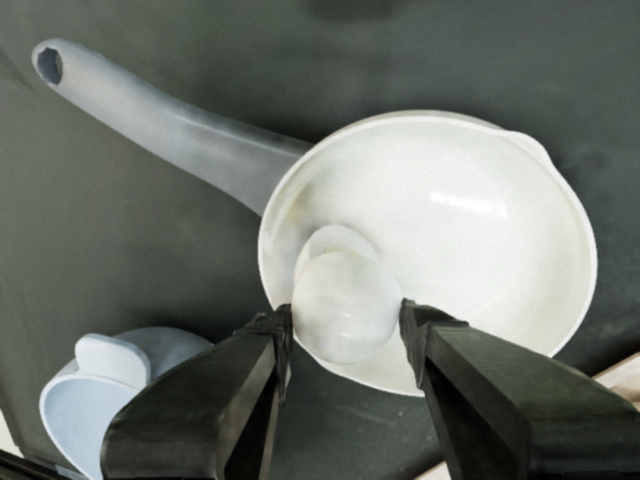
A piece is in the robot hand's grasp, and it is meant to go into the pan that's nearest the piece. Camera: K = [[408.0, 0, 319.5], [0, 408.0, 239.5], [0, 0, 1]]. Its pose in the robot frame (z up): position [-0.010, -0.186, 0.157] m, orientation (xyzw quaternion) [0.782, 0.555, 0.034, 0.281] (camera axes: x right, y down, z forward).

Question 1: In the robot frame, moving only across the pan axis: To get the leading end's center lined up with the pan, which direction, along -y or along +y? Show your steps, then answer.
Move right ≈ 19.9 mm, along [0.50, 0.86, 0.00]
Move farther from the camera ≈ -6.6 mm, along [0.86, -0.50, 0.00]
y: 19.9 × 0.86 + -6.6 × -0.5 = 20.4 mm
So: +y
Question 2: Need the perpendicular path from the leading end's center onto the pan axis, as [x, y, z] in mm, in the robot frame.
[4.3, 20.5, 0.0]
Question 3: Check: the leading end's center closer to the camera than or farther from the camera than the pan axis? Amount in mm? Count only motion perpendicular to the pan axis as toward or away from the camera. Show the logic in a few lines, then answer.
Leading end at (348, 293), pan at (408, 281)
Gap along the axis ≈ 7.1 mm
Pushed straight in, it lands at (352, 282)
Its miss has a component of 14.7 px farther from the camera
Scale that way ≈ 2.22 px/mm
Offset = 14.7 / 2.22 = 6.6 mm
So: 6.6 mm farther
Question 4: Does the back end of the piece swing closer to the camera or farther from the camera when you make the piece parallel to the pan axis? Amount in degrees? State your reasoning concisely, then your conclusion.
If it were straight, the piece would be seen about 38° from end-on
It's seen about 43° from end-on
Its back end leans 43 - 38 = 5° farther from the camera, so its leading end points closer to the camera
So: 5° closer
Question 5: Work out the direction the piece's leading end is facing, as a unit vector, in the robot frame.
[-0.09, 0.02, -1.00]
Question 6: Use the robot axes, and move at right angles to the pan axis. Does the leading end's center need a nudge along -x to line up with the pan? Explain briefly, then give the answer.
Move right ≈ 19.9 mm, along [0.50, 0.86, 0.00]
Move farther from the camera ≈ -6.6 mm, along [0.86, -0.50, 0.00]
x: 19.9 × 0.5 + -6.6 × 0.86 = 4.3 mm
So: No
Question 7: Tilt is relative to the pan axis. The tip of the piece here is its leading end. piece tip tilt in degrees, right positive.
-2
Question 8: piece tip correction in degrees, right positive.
2
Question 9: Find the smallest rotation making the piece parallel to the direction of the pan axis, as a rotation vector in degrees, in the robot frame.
[-1, -5, 0]
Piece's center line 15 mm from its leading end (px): (339, 323)
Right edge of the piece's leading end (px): (400, 305)
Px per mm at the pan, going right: 2.8
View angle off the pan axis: 34°
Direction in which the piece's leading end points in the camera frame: [0.24, -0.56, 0.79]
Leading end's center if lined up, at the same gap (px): (407, 292)
